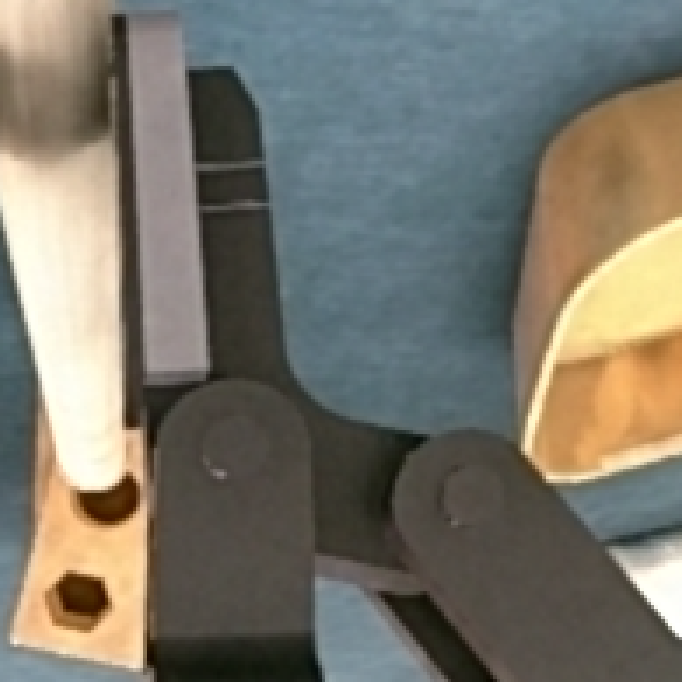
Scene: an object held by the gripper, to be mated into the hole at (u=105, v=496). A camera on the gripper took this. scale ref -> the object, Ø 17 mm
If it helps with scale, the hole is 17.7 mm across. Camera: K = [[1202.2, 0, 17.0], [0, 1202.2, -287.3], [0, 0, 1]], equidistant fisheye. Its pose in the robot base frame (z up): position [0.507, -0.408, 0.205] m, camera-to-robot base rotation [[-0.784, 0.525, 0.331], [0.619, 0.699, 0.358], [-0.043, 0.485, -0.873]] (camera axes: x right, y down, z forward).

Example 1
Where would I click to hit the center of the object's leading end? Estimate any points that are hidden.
x=93, y=455
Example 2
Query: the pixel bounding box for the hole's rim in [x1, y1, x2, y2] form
[69, 462, 141, 530]
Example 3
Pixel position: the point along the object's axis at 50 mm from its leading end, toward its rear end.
x=86, y=397
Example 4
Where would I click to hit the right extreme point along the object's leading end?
x=130, y=454
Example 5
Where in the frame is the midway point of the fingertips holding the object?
x=43, y=119
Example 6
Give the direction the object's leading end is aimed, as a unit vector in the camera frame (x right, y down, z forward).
[0.08, 0.75, 0.65]
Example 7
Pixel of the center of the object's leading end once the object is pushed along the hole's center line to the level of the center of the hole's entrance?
x=97, y=456
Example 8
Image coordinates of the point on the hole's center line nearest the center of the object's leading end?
x=101, y=498
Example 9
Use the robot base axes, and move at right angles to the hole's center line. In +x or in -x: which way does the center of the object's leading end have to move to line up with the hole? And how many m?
+x, 0.001 m
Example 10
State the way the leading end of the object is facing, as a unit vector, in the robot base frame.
[0.55, 0.81, -0.21]
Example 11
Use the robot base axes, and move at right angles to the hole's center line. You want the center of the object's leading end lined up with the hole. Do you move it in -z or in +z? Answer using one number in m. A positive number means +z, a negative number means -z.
0.009
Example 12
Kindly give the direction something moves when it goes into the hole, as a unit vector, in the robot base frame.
[0.49, 0.76, -0.42]
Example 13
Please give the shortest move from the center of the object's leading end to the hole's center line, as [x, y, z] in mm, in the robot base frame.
[1.0, 4.6, 9.4]
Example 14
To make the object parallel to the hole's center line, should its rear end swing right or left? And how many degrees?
Left, 1°
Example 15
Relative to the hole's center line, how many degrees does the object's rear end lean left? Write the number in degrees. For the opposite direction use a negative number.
-1
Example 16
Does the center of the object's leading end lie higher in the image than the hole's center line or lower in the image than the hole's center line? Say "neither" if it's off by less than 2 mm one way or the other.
Higher
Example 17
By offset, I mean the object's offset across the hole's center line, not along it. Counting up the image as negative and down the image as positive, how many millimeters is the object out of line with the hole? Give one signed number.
-10 mm
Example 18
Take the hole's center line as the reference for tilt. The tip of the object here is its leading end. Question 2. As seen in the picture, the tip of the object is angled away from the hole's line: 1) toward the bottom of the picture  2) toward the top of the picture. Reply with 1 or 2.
1
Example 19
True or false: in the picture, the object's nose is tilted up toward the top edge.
False
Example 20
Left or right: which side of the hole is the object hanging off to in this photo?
left
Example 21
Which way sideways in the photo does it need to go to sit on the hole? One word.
right
